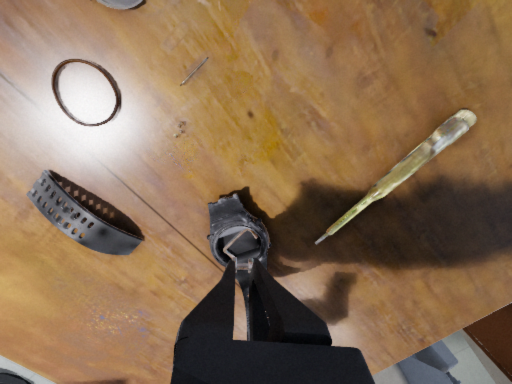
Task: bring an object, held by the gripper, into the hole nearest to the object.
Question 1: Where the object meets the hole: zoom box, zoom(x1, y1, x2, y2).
zoom(190, 200, 290, 300)
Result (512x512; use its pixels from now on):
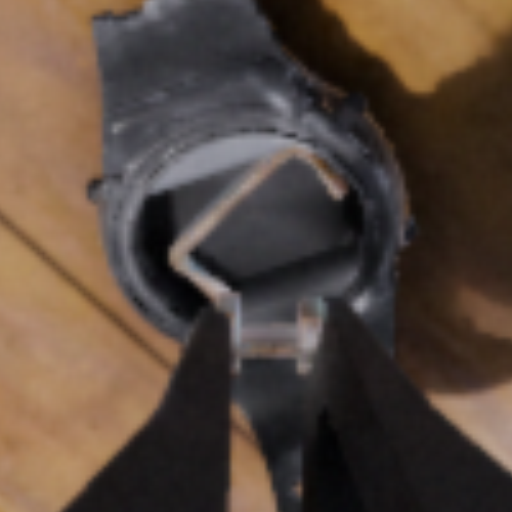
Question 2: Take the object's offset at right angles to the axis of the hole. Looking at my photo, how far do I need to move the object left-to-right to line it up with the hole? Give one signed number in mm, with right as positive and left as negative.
-2.4 mm
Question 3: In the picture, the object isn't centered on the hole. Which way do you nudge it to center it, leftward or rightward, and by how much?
Leftward, 2.4 mm
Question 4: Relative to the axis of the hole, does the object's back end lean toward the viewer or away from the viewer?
away
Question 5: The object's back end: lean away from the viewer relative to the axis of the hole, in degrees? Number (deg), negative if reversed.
14
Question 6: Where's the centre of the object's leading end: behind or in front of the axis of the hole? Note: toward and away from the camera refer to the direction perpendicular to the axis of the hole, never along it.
in front
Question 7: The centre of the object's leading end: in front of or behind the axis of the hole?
in front
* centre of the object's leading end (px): [269, 324]
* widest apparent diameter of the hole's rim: 235 px
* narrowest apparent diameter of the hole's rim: 196 px
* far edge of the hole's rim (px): [253, 337]
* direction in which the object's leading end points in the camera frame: [-0.03, -0.58, 0.81]
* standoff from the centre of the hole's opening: 26.0 mm
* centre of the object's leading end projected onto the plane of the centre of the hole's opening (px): [268, 214]
